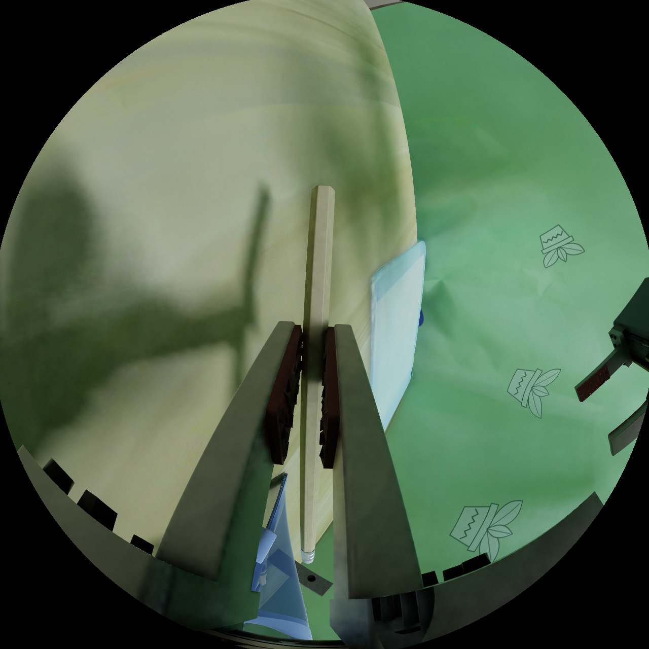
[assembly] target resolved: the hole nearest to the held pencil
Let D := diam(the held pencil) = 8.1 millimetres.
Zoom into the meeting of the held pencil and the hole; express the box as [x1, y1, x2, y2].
[250, 520, 350, 620]
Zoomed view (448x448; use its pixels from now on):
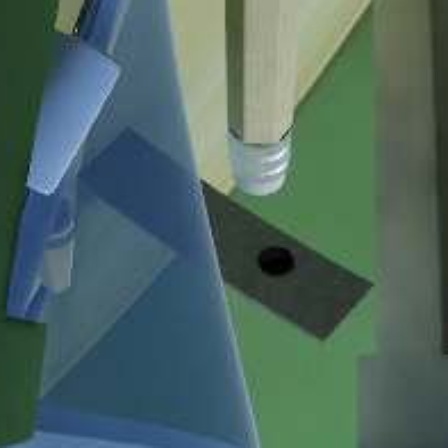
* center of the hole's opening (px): (275, 260)
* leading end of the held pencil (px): (258, 177)
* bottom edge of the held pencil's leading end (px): (257, 197)
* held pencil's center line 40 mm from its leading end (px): (261, 38)
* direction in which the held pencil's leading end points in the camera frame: [-0.05, 0.99, 0.09]
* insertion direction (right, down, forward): [-0.03, 0.93, 0.36]

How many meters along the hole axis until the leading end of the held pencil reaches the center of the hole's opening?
Unclear when looking along the axis: about 0.1340 to 0.1650 m. A look from the side would help.
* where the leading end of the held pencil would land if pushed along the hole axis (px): (274, 263)

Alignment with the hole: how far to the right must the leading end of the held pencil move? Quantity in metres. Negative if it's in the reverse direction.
0.0004

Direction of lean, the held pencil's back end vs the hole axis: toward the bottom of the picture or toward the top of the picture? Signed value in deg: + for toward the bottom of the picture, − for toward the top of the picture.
-16

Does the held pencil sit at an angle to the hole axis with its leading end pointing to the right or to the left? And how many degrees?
left, 1°
